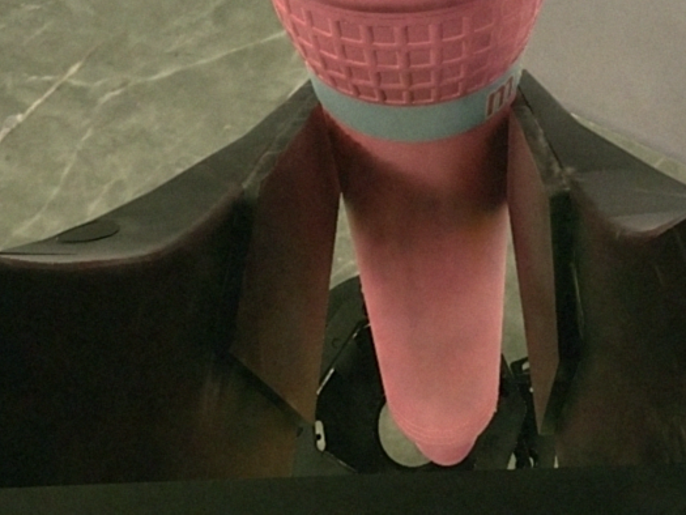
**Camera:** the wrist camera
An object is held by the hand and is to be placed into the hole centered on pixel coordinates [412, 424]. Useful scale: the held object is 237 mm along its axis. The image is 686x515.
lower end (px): [446, 437]
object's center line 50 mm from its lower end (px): [440, 367]
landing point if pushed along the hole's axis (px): [447, 456]
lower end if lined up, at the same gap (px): [404, 400]
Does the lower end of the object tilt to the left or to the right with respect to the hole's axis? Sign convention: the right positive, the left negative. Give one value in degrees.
+1
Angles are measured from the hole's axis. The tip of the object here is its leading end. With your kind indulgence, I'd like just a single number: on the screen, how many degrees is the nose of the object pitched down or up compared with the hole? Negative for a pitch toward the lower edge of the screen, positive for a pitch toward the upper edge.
-13°
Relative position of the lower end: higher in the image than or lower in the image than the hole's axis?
lower
